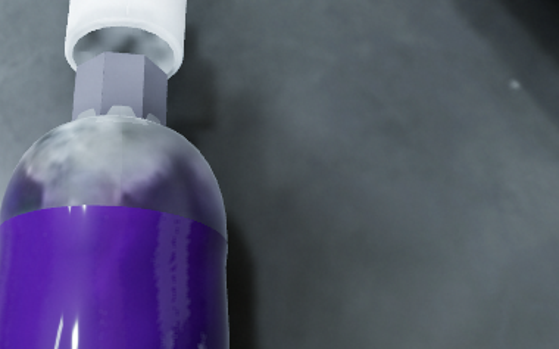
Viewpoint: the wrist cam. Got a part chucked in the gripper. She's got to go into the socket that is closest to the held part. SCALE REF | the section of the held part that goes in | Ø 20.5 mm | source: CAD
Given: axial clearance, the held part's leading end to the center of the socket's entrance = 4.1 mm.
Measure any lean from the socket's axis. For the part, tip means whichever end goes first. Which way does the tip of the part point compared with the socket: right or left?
Left

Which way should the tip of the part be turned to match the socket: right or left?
Right

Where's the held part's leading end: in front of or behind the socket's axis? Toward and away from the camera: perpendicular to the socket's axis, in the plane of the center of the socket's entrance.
Behind

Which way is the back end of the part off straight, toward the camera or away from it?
Toward the camera, by 4°.

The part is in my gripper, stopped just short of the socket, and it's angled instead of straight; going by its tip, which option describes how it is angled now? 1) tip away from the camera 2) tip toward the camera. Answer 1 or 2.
1
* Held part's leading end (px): [120, 81]
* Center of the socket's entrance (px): [123, 58]
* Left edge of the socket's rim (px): [71, 54]
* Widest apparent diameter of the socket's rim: 102 px
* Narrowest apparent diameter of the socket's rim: 59 px
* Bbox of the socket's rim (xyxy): [72, 25, 173, 85]
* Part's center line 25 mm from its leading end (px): [114, 180]
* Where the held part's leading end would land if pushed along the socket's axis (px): [121, 65]
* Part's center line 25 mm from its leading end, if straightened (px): [111, 183]
